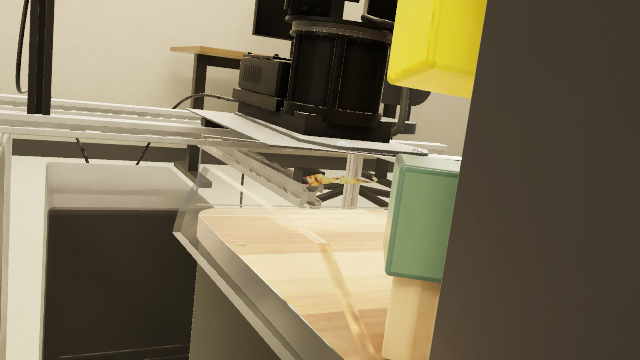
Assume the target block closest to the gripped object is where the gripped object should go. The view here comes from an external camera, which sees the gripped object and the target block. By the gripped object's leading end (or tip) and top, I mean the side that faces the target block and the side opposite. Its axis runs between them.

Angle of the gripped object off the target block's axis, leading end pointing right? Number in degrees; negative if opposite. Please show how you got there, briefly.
Leading end at (510, 96)
10 mm back along its center line: (515, 58)
If it were straight, that would be at (517, 57)
The difference has a component of 1.4 px left
At about 4.02 px/mm, that's 1.4 / 4.02 = 0.3 mm
Its top leans asin(0.3 / 10) = 2° that way, so its leading end points right
So: 2
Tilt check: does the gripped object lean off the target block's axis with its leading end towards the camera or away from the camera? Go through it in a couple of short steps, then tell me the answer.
If it were straight, the gripped object would be seen about 91° from end-on
It's seen about 101° from end-on
Its top leans 101 - 91 = 10° away from the camera, so its leading end points towards the camera
So: Towards
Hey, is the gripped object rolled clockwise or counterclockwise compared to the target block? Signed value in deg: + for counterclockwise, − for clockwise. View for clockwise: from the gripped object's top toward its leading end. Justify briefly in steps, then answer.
Across its leading end, its midline runs from (403, 76) to (607, 114)
Matched to the target block, that would run from (395, 83) to (630, 109)
So it's rolled about 19° counterclockwise
So: 19
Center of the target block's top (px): (451, 164)
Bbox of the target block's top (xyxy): [396, 152, 519, 180]
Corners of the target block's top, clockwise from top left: (396, 152), (495, 165), (519, 180), (398, 164)
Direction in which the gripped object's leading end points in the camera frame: [-0.13, 0.99, -0.01]
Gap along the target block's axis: 20.2 mm
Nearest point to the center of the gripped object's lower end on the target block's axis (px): (463, 90)
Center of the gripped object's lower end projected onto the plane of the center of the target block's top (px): (497, 171)
